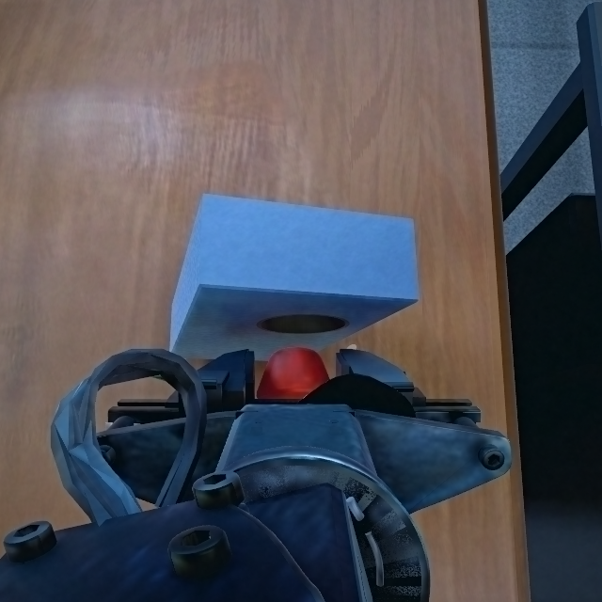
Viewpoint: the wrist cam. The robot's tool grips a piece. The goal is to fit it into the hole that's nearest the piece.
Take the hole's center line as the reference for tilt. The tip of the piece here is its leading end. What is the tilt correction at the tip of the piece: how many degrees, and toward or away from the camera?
5° toward the camera
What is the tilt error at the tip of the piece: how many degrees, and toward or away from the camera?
5° away from the camera
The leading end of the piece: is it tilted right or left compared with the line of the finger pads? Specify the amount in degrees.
0 degrees
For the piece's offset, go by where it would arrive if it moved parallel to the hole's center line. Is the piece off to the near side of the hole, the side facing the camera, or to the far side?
far
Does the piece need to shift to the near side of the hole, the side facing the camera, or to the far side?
near
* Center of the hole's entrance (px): (302, 324)
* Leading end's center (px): (295, 349)
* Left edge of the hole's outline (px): (260, 325)
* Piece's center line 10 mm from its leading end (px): (295, 378)
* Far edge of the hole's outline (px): (302, 333)
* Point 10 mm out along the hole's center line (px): (303, 354)
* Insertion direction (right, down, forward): [-0.01, -0.97, 0.26]
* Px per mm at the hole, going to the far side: 0.6
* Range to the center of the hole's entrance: 17.4 cm
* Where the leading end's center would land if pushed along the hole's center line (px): (295, 329)
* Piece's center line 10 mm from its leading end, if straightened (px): (295, 379)
